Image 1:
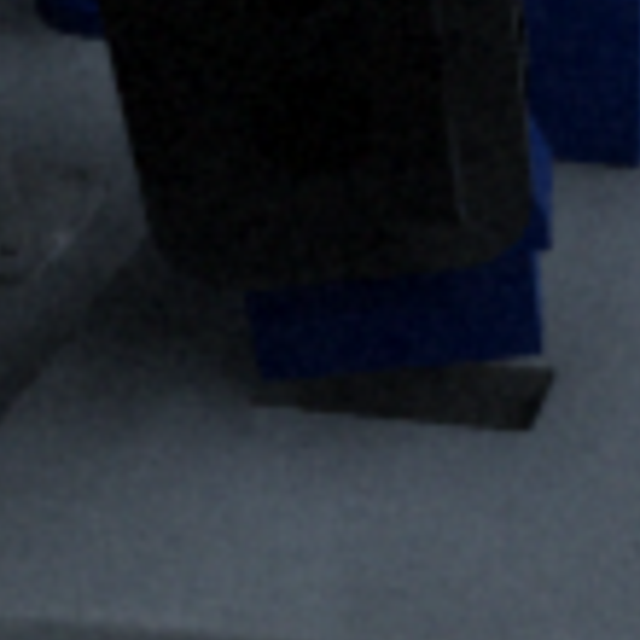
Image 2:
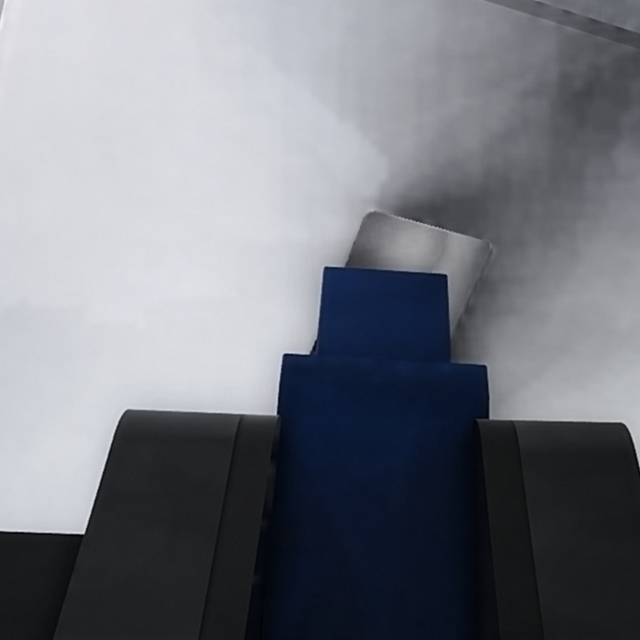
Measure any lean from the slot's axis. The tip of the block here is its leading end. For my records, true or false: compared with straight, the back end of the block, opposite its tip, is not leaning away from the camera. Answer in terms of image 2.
True
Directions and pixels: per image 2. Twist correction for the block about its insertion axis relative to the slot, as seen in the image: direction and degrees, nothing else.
clockwise 13°
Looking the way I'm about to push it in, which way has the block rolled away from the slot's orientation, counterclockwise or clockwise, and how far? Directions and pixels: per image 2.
Counterclockwise, 13°.
